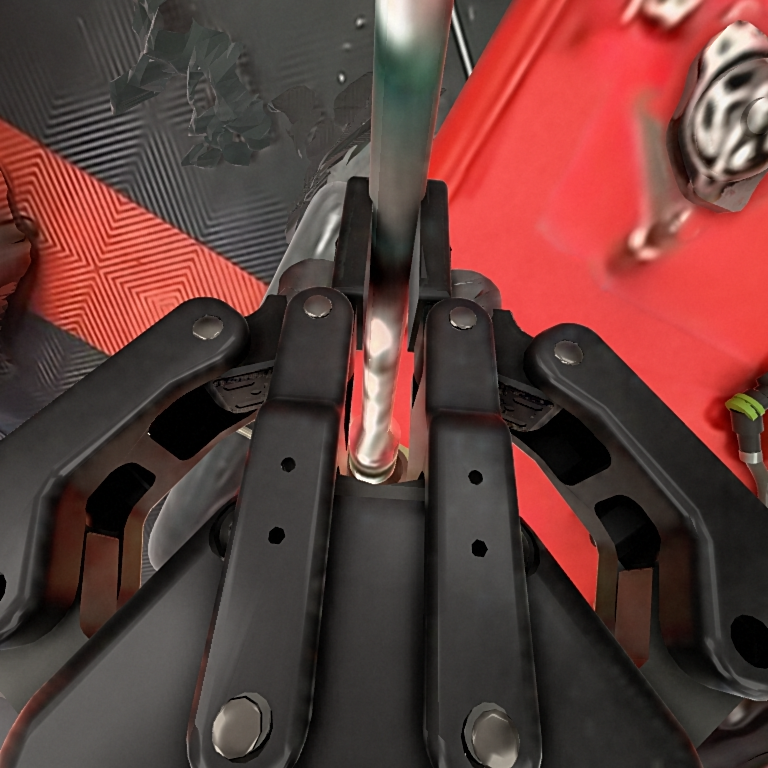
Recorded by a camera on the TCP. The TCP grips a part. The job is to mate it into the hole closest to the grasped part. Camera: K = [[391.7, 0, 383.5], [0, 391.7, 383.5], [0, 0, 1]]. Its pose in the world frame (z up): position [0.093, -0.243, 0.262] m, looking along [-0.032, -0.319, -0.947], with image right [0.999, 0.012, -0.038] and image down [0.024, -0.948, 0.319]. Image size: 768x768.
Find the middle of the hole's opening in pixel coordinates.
(375, 468)
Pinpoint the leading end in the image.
(372, 462)
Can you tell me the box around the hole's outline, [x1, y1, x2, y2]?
[348, 446, 403, 492]
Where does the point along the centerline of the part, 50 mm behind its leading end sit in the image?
(377, 405)
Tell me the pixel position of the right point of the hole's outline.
(403, 466)
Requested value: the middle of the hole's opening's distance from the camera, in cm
20.5 cm
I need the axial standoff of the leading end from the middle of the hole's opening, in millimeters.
4 mm
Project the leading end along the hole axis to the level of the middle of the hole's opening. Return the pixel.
(372, 467)
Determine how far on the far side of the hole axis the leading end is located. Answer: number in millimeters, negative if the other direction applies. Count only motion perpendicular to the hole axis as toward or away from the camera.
+1
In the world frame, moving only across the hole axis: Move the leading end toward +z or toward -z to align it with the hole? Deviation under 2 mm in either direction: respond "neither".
neither
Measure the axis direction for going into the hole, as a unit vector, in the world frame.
[0.00, -0.91, -0.42]
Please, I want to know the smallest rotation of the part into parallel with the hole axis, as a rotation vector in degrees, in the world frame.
[-8, -2, 4]
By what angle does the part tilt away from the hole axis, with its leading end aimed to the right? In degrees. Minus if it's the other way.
-4
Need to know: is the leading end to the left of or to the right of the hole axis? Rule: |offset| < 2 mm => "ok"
ok
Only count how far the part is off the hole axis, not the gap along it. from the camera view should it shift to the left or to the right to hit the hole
to the right
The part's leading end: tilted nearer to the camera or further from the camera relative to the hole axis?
Further
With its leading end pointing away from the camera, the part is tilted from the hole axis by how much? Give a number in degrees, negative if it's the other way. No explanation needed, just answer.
+8
